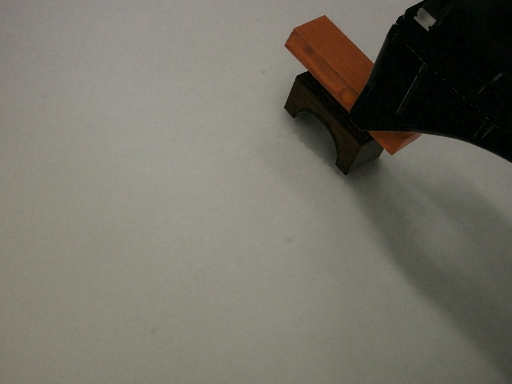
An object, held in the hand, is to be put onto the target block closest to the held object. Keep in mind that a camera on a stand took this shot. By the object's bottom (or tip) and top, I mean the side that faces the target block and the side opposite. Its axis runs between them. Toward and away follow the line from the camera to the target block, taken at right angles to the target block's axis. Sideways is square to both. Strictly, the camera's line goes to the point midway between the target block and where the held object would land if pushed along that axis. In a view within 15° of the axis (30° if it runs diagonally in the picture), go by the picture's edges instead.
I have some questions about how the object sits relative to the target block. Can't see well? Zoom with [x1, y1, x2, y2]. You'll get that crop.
[240, 0, 490, 250]
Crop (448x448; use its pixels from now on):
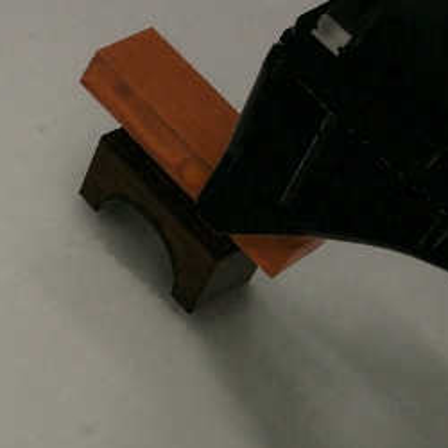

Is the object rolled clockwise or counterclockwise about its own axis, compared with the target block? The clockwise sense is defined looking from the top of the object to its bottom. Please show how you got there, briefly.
Across its bottom, its midline runs from [105, 69] to [296, 263]
Matched to the target block, that would run from [115, 66] to [287, 268]
So it's rolled about 6° counterclockwise
=> Counterclockwise

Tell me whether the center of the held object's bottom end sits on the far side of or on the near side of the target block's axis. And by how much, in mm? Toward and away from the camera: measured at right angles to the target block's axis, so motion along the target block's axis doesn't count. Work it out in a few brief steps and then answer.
Bottom at [199, 164], target block at [190, 181]
Gap along the axis ≈ 12.1 mm
Pushed straight on, it lands at [187, 189]
Its miss has a component of 9.1 px to the near side
Scale that way ≈ 2.16 px/mm
Offset = 9.1 / 2.16 = 4.2 mm
=> 4.2 mm to the near side

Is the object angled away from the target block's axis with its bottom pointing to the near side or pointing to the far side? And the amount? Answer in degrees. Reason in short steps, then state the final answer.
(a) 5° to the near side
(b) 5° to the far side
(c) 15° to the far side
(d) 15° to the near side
If it were straight, the object would be seen about 47° from end-on
It's seen about 52° from end-on
Its top leans 52 - 47 = 5° to the far side, so its bottom points to the near side
=> a
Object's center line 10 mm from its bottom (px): [213, 143]
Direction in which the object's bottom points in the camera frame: [-0.37, 0.57, 0.73]
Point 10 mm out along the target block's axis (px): [200, 160]
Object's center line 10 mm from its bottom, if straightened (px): [209, 142]
